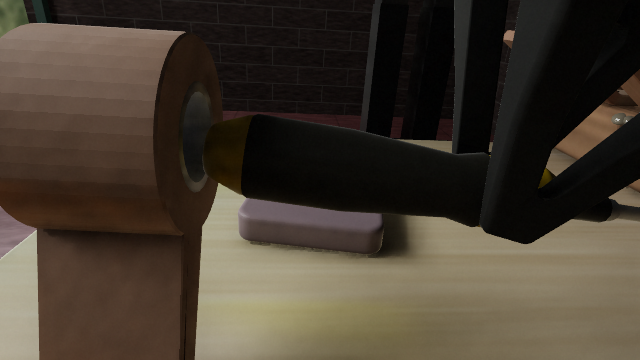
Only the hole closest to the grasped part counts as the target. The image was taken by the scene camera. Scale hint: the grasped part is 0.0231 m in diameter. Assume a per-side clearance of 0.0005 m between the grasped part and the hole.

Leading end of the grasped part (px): [205, 148]
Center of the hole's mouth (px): [198, 137]
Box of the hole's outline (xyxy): [182, 91, 211, 182]
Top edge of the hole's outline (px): [200, 91]
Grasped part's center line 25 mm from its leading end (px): [296, 162]
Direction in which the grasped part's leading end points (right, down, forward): [-0.99, -0.15, -0.08]
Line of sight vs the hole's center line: 72.4°
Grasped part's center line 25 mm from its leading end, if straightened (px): [297, 153]
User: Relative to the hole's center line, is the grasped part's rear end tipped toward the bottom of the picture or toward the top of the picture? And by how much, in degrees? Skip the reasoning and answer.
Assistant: 5.9° down
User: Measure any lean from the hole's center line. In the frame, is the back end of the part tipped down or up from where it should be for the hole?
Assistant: down
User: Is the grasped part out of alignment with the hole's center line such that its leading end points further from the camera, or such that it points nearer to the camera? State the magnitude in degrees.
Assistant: 3.0° nearer
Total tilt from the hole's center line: 6.6°
